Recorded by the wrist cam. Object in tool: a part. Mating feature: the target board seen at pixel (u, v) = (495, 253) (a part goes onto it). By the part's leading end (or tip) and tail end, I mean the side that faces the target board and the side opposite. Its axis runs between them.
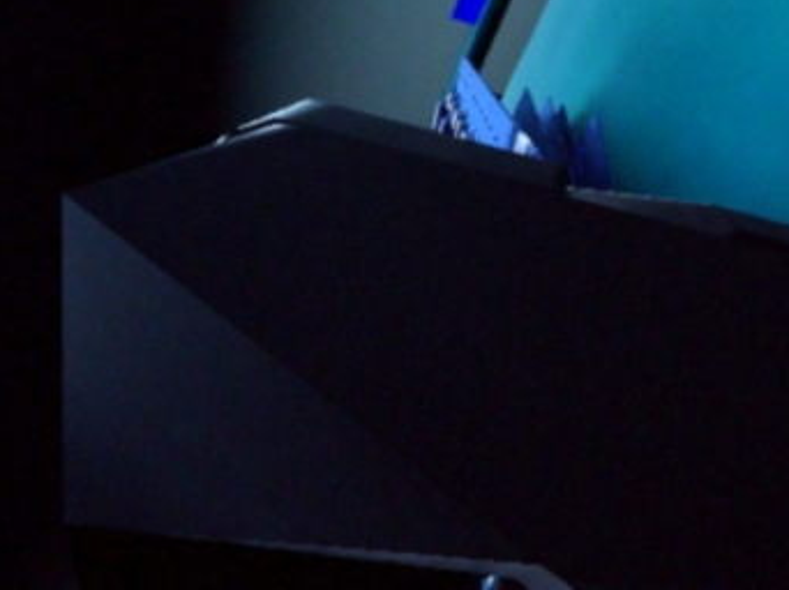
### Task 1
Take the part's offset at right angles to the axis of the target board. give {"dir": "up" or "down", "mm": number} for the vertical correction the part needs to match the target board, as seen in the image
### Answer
{"dir": "down", "mm": 11}
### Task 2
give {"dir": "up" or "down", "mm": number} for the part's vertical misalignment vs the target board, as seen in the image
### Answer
{"dir": "up", "mm": 11}
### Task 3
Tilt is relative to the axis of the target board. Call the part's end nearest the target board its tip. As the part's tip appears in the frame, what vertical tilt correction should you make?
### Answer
Tip tilted down
